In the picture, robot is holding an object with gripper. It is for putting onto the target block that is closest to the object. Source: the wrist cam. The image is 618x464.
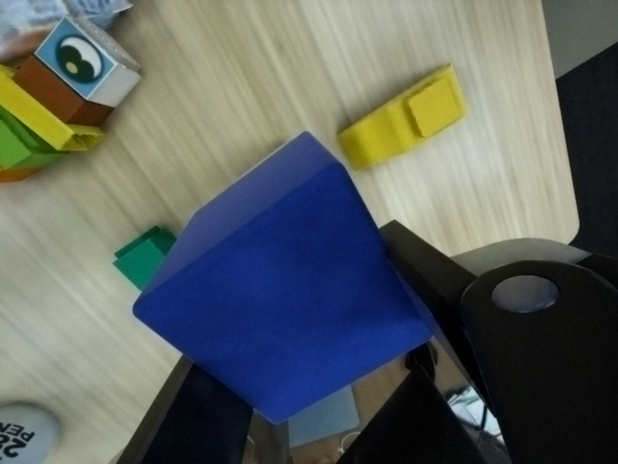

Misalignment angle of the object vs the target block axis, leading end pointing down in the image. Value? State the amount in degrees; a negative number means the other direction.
-8
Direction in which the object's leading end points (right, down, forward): [-0.13, -0.43, 0.90]
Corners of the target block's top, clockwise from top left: [220, 187], [296, 137], [348, 225], [280, 268]
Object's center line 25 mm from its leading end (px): [293, 261]
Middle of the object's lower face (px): [288, 227]
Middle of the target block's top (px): [287, 207]
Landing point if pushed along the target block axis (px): [283, 198]
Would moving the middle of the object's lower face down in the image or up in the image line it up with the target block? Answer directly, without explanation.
Down
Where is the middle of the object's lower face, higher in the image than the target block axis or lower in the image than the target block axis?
Higher
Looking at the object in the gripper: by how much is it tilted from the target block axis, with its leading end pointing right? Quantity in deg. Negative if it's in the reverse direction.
0
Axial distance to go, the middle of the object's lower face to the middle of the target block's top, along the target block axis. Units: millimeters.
Can't tell exactly from nearly end-on: roughly 54 to 72 mm. A side view would help.
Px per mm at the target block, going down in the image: 1.6
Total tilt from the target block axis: 8 degrees
